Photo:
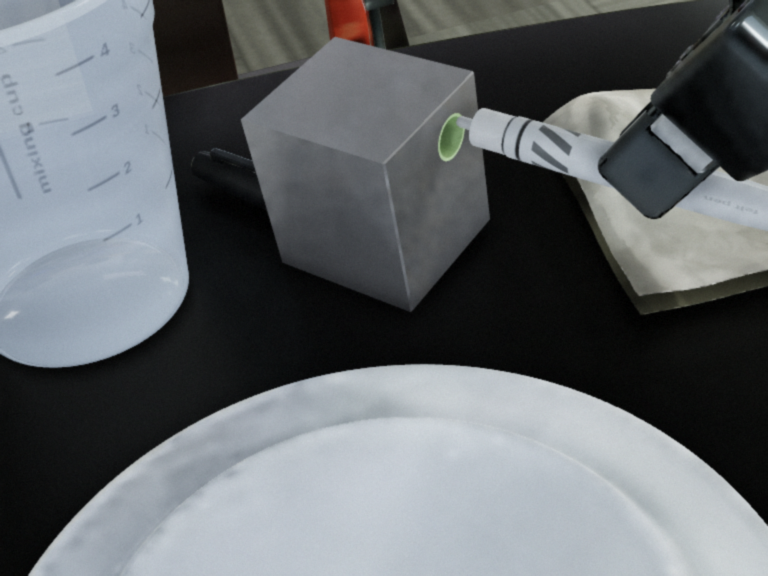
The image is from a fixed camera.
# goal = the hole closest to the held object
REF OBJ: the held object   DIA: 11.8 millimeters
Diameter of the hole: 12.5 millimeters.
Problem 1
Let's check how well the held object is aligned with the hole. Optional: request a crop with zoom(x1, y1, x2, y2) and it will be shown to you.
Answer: zoom(420, 0, 620, 200)
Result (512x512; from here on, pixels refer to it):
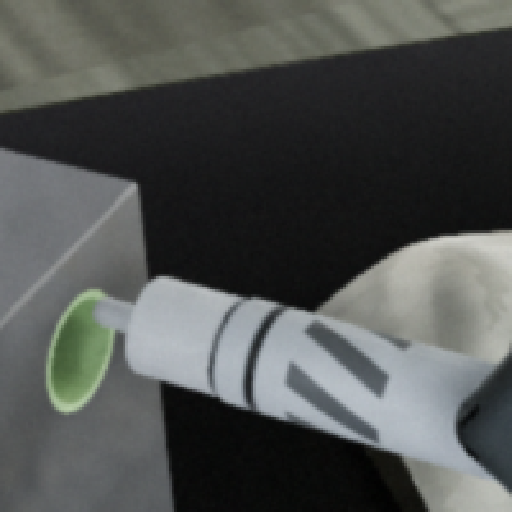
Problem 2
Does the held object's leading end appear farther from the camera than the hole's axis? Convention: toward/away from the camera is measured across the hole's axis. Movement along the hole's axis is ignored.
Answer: No
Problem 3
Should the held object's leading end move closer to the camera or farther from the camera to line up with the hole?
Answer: Farther
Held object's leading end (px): [94, 308]
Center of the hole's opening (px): [80, 351]
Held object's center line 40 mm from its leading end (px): [418, 401]
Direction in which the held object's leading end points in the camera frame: [-0.83, -0.32, 0.46]
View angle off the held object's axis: 63°
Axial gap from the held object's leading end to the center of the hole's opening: 2 mm
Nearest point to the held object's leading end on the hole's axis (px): [96, 355]
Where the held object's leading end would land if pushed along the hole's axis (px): [78, 304]
